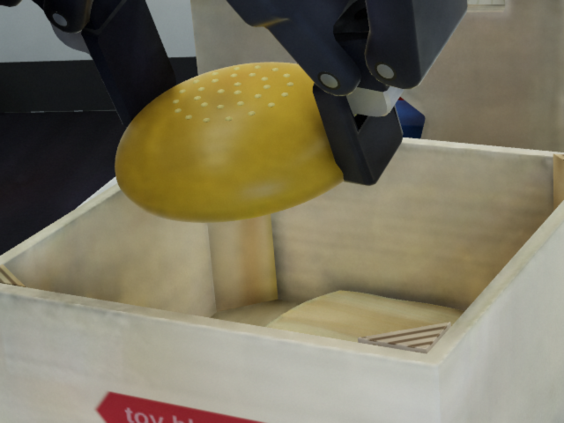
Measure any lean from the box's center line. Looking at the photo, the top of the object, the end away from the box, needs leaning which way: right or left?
right
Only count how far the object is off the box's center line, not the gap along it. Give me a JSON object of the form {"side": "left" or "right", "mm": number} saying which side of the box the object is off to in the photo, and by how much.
{"side": "left", "mm": 14}
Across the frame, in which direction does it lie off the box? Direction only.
left
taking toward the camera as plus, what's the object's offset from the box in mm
-15 mm
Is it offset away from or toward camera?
Away
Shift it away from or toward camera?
Toward
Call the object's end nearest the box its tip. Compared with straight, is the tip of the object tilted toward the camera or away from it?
The tip is tilted 7° away from the camera.
